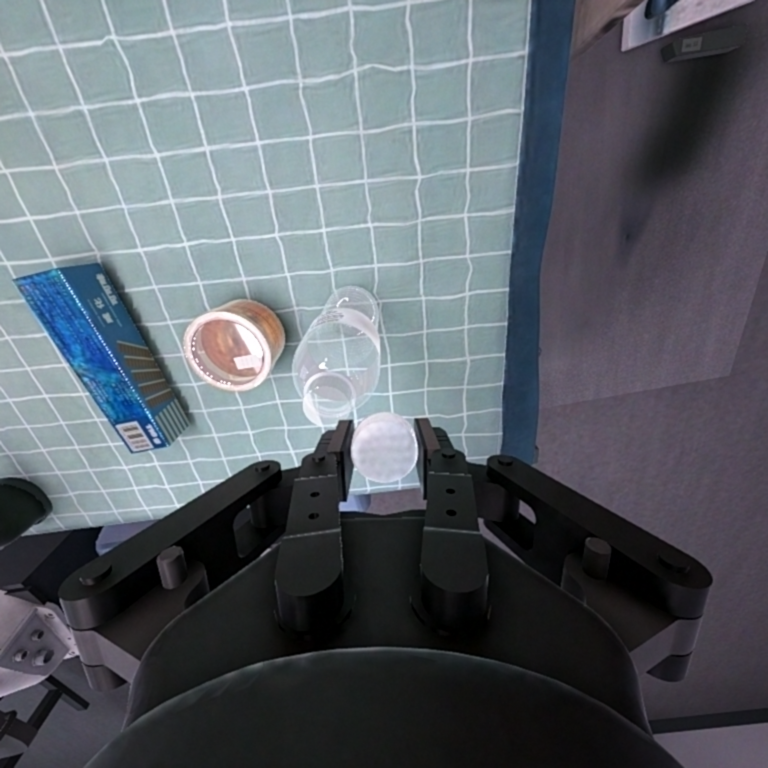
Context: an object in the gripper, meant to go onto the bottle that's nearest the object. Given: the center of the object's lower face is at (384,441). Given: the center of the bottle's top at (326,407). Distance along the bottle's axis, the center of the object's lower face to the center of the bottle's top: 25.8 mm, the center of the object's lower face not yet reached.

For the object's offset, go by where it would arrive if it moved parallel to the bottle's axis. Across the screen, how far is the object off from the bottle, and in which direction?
31.3 mm to the right
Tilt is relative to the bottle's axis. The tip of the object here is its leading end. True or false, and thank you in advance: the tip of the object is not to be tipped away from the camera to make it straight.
True
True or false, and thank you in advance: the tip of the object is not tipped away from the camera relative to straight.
False
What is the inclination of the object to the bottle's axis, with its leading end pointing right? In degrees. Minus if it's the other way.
2
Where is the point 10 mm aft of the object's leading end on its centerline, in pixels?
(384,450)
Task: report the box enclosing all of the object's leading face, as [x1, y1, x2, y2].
[352, 411, 415, 469]
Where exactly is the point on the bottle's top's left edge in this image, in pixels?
(302,404)
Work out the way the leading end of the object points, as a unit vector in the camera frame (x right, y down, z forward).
[-0.01, -0.23, 0.97]
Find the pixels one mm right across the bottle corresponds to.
1.8
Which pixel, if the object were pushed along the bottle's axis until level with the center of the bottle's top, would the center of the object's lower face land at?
(383,413)
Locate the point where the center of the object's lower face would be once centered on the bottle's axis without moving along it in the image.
(319,435)
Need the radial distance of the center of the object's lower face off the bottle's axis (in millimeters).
31.3
